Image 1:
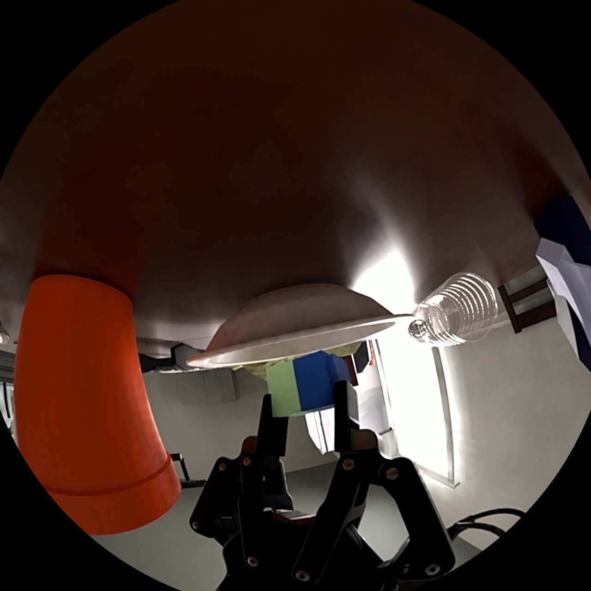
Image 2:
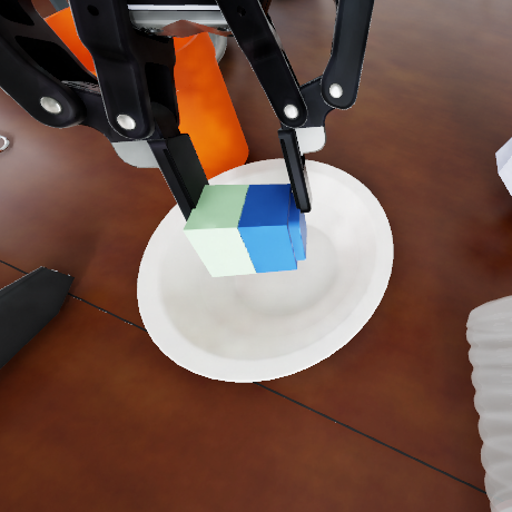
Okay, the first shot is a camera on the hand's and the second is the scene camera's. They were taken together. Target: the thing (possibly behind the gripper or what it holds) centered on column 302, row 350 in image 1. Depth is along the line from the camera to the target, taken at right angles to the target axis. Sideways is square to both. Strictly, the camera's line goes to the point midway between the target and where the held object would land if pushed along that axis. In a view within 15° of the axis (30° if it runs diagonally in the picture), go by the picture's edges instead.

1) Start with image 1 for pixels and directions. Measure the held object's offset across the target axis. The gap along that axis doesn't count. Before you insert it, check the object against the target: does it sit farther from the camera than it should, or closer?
Farther

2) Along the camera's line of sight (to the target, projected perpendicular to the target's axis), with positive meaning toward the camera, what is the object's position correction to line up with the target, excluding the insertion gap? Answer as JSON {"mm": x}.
{"mm": 7.0}

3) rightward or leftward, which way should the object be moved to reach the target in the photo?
rightward

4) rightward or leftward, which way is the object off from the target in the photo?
leftward

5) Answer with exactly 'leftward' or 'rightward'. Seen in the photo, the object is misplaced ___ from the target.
leftward

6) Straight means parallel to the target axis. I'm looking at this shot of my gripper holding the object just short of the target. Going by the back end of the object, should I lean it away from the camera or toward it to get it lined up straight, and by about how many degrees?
Away from the camera, 17°

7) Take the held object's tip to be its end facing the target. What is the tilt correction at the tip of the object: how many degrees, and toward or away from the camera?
17° toward the camera

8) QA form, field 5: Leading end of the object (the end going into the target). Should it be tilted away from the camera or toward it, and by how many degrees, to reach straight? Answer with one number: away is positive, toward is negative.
-17°
